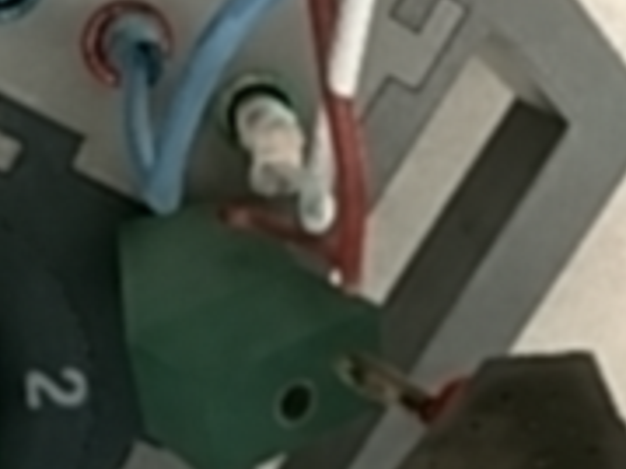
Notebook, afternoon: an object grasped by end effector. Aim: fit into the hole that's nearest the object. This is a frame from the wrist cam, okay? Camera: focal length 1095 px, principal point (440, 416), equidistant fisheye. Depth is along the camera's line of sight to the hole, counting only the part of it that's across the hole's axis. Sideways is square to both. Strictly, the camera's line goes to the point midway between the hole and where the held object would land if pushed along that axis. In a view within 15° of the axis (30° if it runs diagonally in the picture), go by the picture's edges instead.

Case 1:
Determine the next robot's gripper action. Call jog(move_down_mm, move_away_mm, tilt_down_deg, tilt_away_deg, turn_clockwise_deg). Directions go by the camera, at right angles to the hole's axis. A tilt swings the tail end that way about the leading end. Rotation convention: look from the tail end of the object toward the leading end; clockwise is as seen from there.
jog(6.9, -0.3, -1, -3, 0)
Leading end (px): (339, 359)
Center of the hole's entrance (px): (296, 402)
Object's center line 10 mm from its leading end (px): (398, 393)
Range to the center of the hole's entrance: 12.8 cm
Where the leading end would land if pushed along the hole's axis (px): (327, 352)
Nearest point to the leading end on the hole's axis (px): (307, 409)
